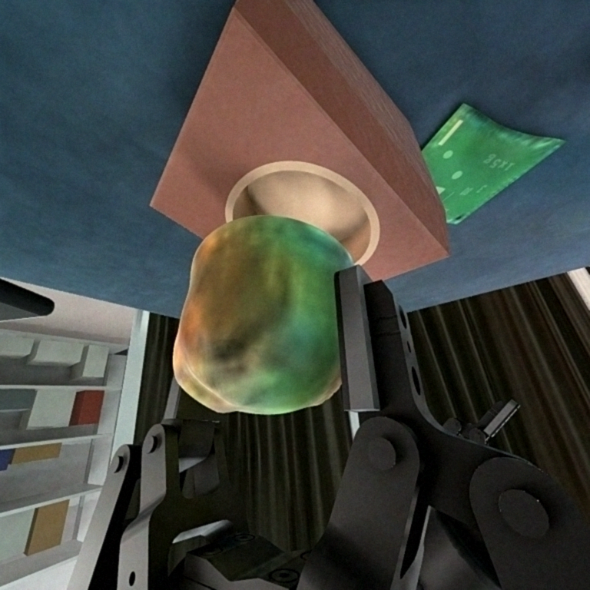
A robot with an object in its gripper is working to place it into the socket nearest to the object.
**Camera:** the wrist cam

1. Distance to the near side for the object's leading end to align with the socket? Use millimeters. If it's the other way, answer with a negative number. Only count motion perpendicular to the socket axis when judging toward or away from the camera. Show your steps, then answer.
Leading end at (275, 274), socket at (299, 235)
Gap along the axis ≈ 28.8 mm
Pushed straight in, it lands at (291, 222)
Its miss has a component of 9.4 px to the near side
Scale that way ≈ 1.55 px/mm
Offset = 9.4 / 1.55 = 6.1 mm
So: -6.1
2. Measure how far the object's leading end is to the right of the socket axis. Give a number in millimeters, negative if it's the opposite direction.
-4.9
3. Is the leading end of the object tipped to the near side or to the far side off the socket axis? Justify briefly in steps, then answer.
If it were straight, the object would be seen about 57° from end-on
It's seen about 53° from end-on
Its rear end leans 57 - 53 = 4° to the near side, so its leading end points to the far side
So: far side
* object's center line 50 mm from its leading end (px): (257, 411)
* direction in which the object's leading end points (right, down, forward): [0.06, -0.83, 0.55]
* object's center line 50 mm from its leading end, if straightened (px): (233, 408)
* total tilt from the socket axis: 9°
